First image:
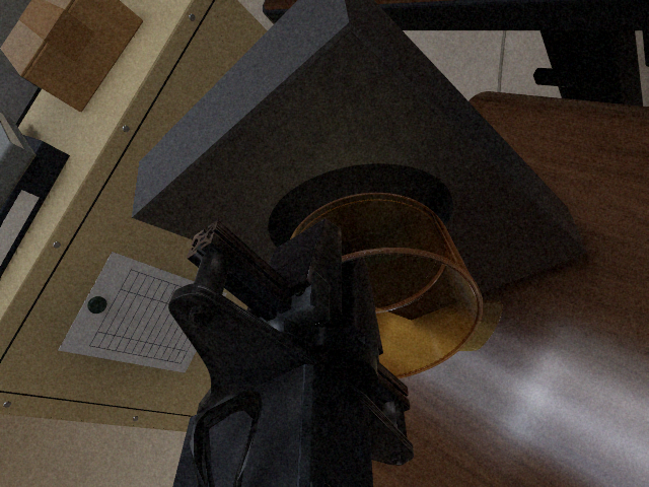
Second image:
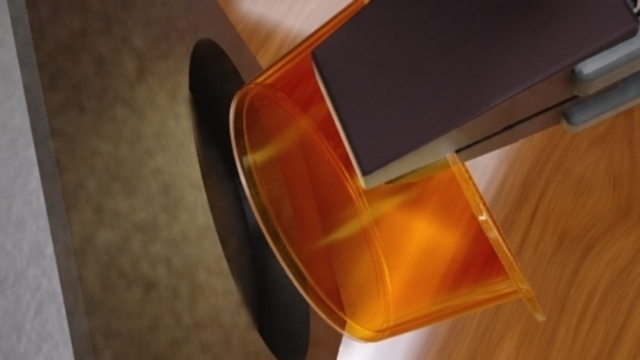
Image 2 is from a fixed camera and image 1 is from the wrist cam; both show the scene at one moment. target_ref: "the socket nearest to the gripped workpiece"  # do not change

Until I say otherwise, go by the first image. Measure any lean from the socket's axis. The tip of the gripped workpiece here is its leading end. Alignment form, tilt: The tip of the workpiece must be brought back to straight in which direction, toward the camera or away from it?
The tip must be brought back 18° toward the camera.
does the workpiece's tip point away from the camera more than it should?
yes
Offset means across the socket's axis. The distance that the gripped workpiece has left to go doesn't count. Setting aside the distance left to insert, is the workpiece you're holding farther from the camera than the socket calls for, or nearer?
Farther
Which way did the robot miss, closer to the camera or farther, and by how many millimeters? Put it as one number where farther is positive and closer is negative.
+10.4 mm
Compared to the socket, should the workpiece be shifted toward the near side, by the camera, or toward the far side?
Toward the near side, 10.4 mm.
